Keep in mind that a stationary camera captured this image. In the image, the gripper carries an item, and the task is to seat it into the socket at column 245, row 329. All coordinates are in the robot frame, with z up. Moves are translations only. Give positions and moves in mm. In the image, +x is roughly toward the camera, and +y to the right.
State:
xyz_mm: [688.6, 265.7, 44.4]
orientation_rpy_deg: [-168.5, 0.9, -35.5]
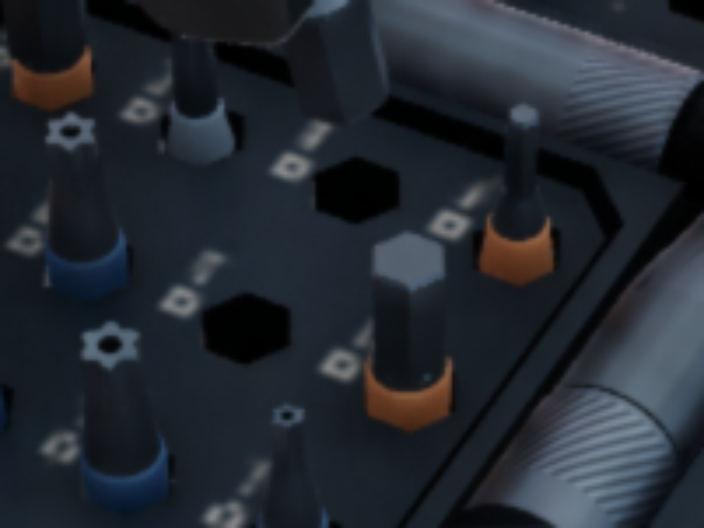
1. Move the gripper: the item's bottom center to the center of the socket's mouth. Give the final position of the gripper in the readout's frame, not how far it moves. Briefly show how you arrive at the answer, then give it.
Now at [688.6, 265.7, 44.4]
Move by [0.8, -8.6, -22.0]
x: 688.6 + 0.8 = 689.4
y: 265.7 - 8.6 = 257.1
z: 44.4 - 22.0 = 22.4
Answer: [689.4, 257.1, 22.4]
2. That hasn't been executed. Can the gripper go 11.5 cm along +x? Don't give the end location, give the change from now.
[115.0, 0.0, 0.0]
